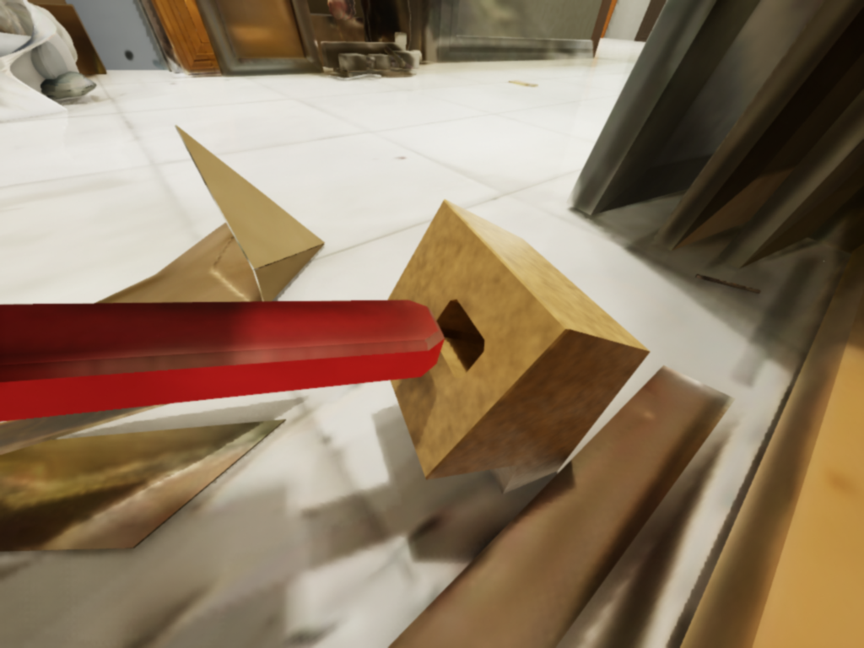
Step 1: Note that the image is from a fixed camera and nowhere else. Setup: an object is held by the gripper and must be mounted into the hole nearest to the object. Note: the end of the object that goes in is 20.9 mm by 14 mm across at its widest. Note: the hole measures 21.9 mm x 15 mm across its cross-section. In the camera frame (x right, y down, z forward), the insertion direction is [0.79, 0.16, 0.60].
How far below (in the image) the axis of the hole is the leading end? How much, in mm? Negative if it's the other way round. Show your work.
Leading end at [433, 336], hole at [455, 337]
Gap along the axis ≈ 5.8 mm
Pushed straight in, it lands at [448, 339]
Its miss has a component of 2.8 px toward the bottom of the picture
Scale that way ≈ 3.38 px/mm
Offset = 2.8 / 3.38 = 0.8 mm
Final answer: +0.8
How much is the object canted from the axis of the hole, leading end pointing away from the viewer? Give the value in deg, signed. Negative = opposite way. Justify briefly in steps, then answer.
If it were straight, the object would be seen about 53° from end-on
It's seen about 68° from end-on
Its rear end leans 68 - 53 = 15° away from the viewer, so its leading end points toward the viewer
Final answer: -15
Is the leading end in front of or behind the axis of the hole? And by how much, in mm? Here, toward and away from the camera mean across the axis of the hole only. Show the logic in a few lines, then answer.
Leading end at [433, 336], hole at [455, 337]
Gap along the axis ≈ 5.8 mm
Pushed straight in, it lands at [448, 339]
Its miss has a component of 6.6 px away from the viewer
Scale that way ≈ 2.2 px/mm
Offset = 6.6 / 2.2 = 3.0 mm
Final answer: behind, 3.0 mm
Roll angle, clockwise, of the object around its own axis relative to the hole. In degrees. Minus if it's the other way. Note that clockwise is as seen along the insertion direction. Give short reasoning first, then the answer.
Across its leading end, its midline runs from [429, 352] to [438, 319]
Matched to the hole, that would run from [428, 352] to [438, 319]
So it's rolled about 1° anticlockwise
Final answer: -1
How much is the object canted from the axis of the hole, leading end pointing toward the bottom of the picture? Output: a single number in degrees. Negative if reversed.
-12
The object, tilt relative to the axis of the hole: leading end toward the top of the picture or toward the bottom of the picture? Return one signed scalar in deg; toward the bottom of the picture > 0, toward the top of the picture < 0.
-12
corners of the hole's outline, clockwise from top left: [453, 295], [488, 345], [457, 383], [429, 330]
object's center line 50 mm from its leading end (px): [234, 346]
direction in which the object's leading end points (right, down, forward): [0.93, -0.03, 0.37]
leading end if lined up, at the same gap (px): [440, 334]
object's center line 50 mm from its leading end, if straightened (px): [234, 302]
